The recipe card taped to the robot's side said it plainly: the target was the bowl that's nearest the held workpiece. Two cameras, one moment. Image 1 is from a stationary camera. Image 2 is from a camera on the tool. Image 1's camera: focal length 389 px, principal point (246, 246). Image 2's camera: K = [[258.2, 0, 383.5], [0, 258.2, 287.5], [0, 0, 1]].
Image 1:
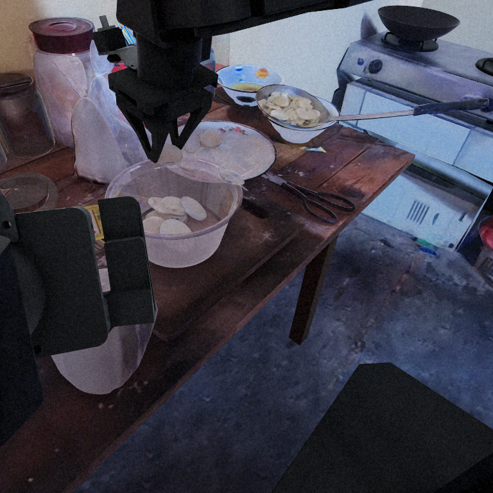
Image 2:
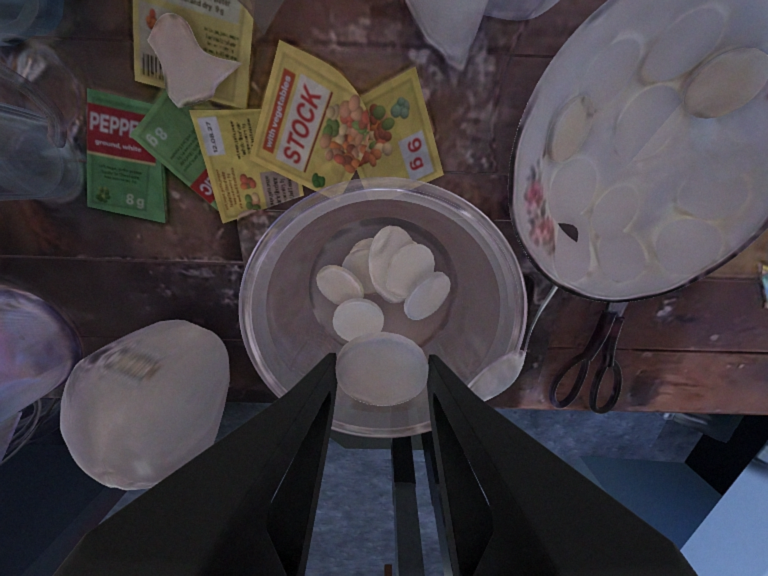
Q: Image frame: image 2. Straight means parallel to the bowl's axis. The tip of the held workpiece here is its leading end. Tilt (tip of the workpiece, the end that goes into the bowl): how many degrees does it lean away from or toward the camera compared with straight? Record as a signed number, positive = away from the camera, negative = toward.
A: -11.4°
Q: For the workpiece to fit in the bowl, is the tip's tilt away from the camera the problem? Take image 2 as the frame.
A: No
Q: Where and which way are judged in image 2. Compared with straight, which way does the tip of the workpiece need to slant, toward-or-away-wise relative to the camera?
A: Away from the camera
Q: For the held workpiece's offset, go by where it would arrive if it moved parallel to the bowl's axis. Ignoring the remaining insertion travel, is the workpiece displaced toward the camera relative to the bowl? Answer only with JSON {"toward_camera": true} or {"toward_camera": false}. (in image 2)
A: {"toward_camera": true}
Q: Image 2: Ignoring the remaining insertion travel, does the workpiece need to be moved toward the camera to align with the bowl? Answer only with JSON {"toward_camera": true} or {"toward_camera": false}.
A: {"toward_camera": false}
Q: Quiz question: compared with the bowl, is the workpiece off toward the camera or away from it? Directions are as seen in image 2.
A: Toward it
